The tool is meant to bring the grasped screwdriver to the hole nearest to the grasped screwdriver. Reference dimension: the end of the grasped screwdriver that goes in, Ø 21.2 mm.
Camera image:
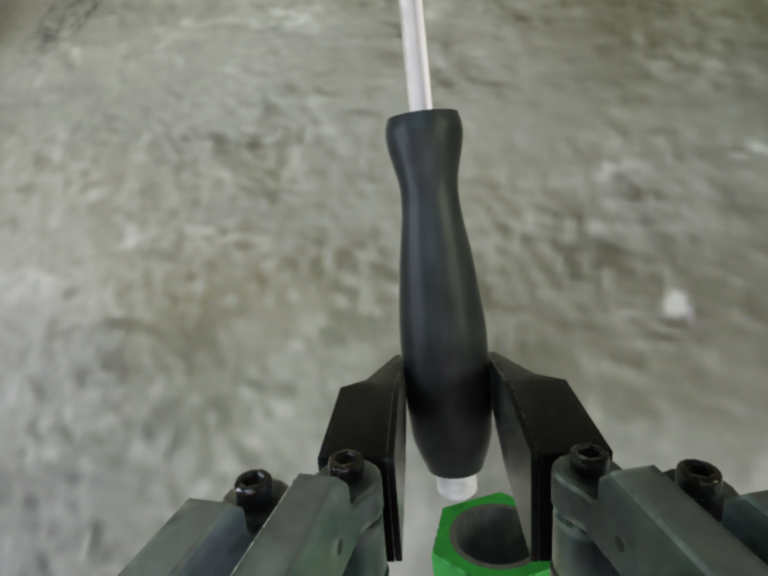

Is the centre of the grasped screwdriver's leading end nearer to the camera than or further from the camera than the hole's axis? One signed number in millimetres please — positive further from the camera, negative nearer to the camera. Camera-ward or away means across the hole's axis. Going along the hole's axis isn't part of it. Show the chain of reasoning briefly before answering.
Leading end at (457, 490), hole at (496, 533)
Gap along the axis ≈ 14.7 mm
Pushed straight in, it lands at (462, 538)
Its miss has a component of 4.5 px nearer to the camera
Scale that way ≈ 2.57 px/mm
Offset = 4.5 / 2.57 = 1.8 mm
Answer: -1.8
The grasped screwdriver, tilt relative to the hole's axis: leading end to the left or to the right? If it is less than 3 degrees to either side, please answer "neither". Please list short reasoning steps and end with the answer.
Leading end at (457, 490)
50 mm back along its center line: (440, 305)
If it were straight, that would be at (440, 308)
The difference has a component of 0.3 px to the left
At about 4.07 px/mm, that's 0.3 / 4.07 = 0.1 mm
Its back end leans asin(0.1 / 50) = 0° that way
Answer: neither
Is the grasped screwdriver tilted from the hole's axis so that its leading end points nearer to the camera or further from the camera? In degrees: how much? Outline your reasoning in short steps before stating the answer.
If it were straight, the grasped screwdriver would be seen about 56° from end-on
It's seen about 59° from end-on
Its back end leans 59 - 56 = 3° further from the camera, so its leading end points nearer to the camera
Answer: 3 degrees nearer
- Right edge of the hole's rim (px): (539, 532)
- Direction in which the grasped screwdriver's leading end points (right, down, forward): [0.11, 0.98, 0.15]
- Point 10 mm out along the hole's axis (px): (494, 500)
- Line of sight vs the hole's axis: 52 degrees
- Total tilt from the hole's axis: 3 degrees
